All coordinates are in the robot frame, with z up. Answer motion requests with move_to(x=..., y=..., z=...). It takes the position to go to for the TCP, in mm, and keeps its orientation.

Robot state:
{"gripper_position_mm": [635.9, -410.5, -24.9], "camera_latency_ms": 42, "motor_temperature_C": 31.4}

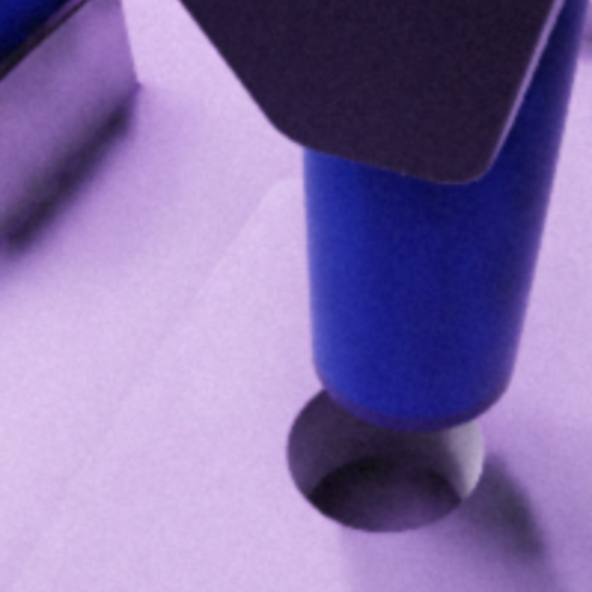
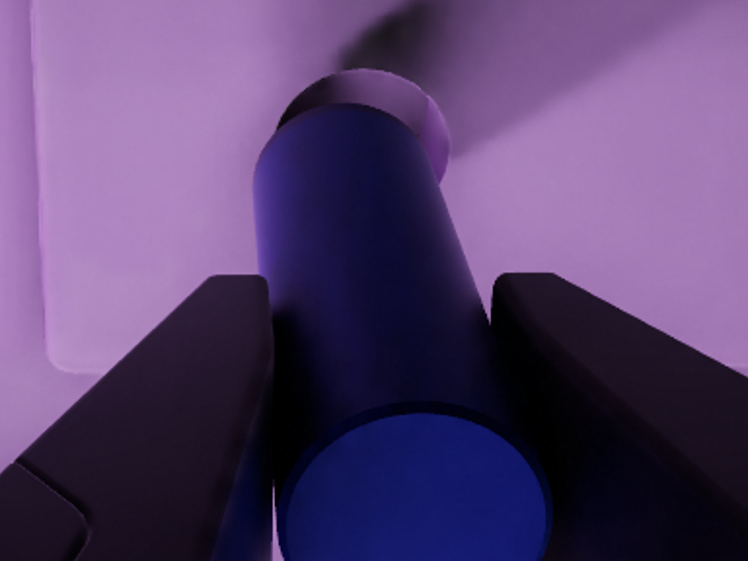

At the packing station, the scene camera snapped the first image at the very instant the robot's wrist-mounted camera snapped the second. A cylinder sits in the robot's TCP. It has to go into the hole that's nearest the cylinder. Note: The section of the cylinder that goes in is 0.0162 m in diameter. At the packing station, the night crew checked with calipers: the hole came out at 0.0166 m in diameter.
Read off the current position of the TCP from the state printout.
[635.9, -410.5, -24.9]
